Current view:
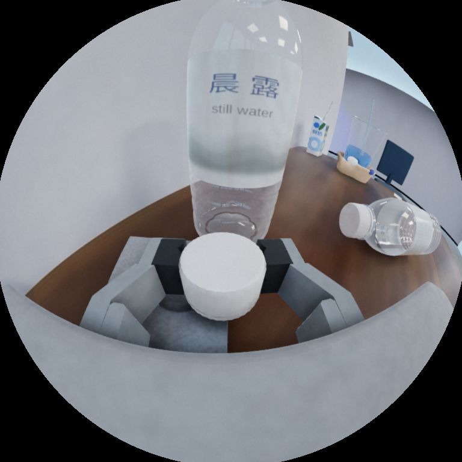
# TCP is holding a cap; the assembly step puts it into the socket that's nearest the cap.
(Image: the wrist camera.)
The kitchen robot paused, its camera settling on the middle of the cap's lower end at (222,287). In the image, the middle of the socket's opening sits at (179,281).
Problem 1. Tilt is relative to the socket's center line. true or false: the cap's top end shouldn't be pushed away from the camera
true
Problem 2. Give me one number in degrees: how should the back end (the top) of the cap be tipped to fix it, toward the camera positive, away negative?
+10°
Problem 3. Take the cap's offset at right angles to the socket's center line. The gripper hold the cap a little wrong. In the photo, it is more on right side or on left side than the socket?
Right side
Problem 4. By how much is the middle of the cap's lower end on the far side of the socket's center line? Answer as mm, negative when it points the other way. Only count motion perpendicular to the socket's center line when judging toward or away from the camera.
-12.5
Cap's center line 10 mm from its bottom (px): (222,272)
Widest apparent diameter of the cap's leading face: 74 px
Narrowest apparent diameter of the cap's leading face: 60 px
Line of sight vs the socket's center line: 30 degrees
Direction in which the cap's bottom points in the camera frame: [-0.05, 0.82, 0.57]
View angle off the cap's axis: 35 degrees
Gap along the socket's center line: 9.3 mm
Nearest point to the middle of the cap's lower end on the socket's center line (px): (175,271)
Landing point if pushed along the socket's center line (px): (221,295)
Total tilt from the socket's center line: 10 degrees
